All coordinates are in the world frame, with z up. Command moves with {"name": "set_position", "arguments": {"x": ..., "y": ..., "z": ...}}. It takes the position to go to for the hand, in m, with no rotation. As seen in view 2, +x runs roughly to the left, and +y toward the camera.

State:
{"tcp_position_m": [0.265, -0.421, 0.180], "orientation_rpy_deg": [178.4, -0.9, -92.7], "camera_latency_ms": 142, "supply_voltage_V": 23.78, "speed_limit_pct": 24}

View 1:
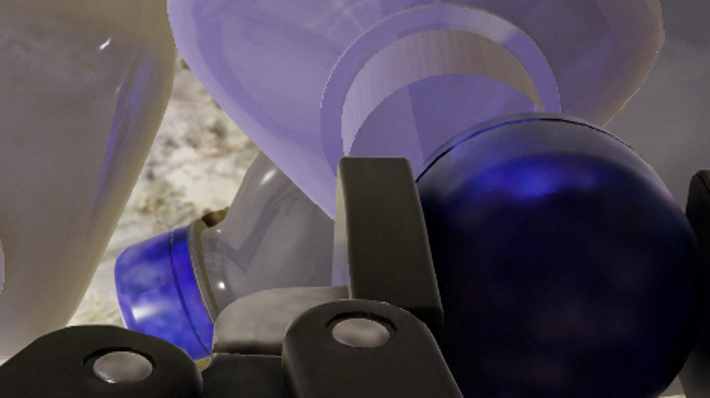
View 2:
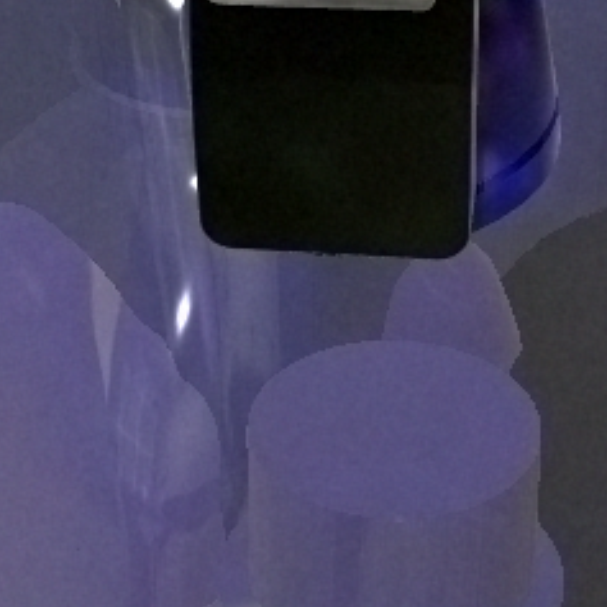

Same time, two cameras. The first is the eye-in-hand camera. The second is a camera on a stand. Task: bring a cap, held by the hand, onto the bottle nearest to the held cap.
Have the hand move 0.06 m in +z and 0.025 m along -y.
{"name": "set_position", "arguments": {"x": 0.265, "y": -0.446, "z": 0.240}}
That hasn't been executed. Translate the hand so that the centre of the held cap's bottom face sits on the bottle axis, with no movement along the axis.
{"name": "set_position", "arguments": {"x": 0.263, "y": -0.415, "z": 0.180}}
